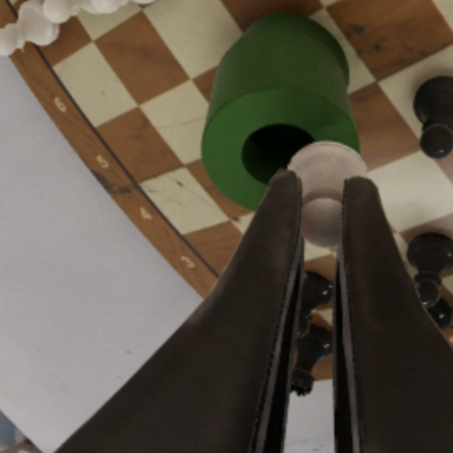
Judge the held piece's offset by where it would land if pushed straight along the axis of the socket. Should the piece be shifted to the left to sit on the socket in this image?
Yes

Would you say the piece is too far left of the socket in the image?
No

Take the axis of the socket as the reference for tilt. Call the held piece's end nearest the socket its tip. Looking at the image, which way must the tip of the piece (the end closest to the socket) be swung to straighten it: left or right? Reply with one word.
left

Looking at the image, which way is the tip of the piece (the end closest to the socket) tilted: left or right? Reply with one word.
right

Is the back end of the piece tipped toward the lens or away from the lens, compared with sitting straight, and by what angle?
Toward the lens, 13°

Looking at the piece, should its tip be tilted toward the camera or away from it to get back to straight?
toward

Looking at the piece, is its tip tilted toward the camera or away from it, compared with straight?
away

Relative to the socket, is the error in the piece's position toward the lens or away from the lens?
Toward the lens

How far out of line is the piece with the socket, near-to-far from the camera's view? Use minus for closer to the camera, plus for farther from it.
-2.3 mm
